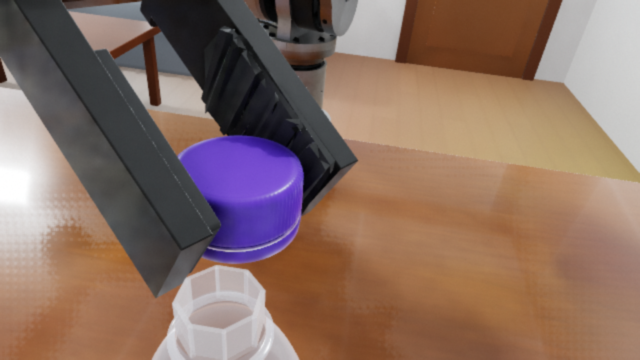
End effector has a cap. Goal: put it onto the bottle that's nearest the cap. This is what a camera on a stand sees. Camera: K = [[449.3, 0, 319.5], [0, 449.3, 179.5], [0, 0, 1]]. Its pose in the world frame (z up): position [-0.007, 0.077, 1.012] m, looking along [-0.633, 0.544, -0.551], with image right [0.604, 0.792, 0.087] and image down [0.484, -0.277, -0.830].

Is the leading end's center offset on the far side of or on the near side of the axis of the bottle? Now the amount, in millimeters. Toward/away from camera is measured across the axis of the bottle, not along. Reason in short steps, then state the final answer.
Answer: Leading end at (239, 220), bottle at (220, 296)
Gap along the axis ≈ 25.9 mm
Pushed straight on, it lands at (240, 293)
Its miss has a component of 0.9 px to the far side
Scale that way ≈ 2.77 px/mm
Offset = 0.9 / 2.77 = 0.3 mm
=> far side, 0.3 mm

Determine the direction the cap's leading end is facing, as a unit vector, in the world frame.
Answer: [0.00, 0.01, -1.00]

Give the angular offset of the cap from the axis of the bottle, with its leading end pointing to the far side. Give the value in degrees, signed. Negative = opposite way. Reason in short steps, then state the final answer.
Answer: If it were straight, the cap would be seen about 51° from end-on
It's seen about 51° from end-on
Its tail end leans 51 - 51 = 0°
=> 0

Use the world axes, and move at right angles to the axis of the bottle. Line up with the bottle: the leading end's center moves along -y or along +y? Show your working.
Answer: Move right ≈ -5.4 mm, along [0.45, 0.89, 0.00]
Move to the far side ≈ -0.3 mm, along [-0.89, 0.45, 0.00]
y: -5.4 × 0.89 + -0.3 × 0.45 = -4.9 mm
=> -y

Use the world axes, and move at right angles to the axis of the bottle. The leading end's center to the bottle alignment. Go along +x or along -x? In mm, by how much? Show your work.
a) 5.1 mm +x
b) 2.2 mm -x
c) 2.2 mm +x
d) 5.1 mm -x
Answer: Move right ≈ -5.4 mm, along [0.45, 0.89, 0.00]
Move to the far side ≈ -0.3 mm, along [-0.89, 0.45, 0.00]
x: -5.4 × 0.45 + -0.3 × -0.89 = -2.2 mm
=> b

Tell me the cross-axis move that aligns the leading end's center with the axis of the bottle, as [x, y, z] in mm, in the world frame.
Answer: [-2.1, -5.0, 0.0]
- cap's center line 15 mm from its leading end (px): (237, 169)
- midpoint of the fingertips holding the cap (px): (259, 223)
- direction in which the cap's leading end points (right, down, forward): [-0.08, 0.83, 0.56]
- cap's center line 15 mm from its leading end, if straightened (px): (238, 169)
